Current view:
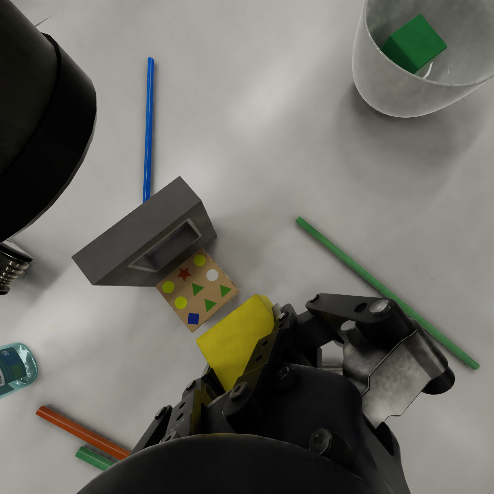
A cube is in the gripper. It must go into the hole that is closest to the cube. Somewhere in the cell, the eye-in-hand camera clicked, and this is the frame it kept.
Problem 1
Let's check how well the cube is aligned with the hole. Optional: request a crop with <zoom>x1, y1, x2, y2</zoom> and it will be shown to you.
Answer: <zoom>70, 140, 310, 380</zoom>
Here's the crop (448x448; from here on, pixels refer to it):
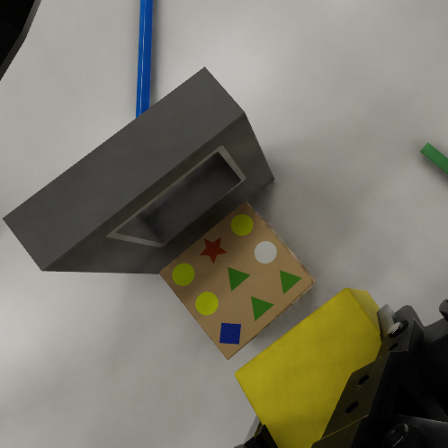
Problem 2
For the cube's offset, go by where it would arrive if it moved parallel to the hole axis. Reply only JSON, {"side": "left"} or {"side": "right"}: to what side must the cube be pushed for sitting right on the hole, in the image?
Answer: {"side": "left"}
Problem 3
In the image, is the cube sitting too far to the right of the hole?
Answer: Yes
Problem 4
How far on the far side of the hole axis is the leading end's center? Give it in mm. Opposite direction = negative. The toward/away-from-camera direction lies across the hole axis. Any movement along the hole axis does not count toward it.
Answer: -17.6
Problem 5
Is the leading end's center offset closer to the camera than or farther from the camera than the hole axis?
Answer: closer
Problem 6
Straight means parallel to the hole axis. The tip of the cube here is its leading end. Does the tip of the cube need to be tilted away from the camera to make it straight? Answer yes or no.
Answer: no
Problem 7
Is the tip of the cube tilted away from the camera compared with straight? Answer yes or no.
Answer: yes
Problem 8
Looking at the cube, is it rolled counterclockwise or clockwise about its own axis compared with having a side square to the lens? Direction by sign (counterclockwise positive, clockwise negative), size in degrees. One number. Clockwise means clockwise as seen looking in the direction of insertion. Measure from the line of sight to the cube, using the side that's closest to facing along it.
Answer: 14
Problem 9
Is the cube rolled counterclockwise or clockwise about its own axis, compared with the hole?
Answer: counterclockwise
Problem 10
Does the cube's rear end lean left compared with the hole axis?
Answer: yes
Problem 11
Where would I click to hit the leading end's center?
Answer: [308, 325]
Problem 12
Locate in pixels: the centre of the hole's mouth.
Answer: [187, 202]
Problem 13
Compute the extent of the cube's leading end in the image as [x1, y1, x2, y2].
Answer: [231, 285, 366, 373]
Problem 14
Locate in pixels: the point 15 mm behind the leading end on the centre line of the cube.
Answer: [330, 358]
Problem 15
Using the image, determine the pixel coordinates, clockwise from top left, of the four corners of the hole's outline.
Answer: [114, 232], [218, 150], [241, 180], [163, 243]
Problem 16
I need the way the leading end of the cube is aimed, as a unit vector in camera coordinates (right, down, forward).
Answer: [-0.57, -0.76, 0.31]
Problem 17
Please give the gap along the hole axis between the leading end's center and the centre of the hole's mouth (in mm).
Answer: 76.0
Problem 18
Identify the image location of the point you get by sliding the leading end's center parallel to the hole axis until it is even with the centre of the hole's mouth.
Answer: [190, 183]
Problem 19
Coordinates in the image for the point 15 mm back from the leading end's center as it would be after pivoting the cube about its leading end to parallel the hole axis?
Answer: [333, 355]
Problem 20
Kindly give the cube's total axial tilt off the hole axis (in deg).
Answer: 12
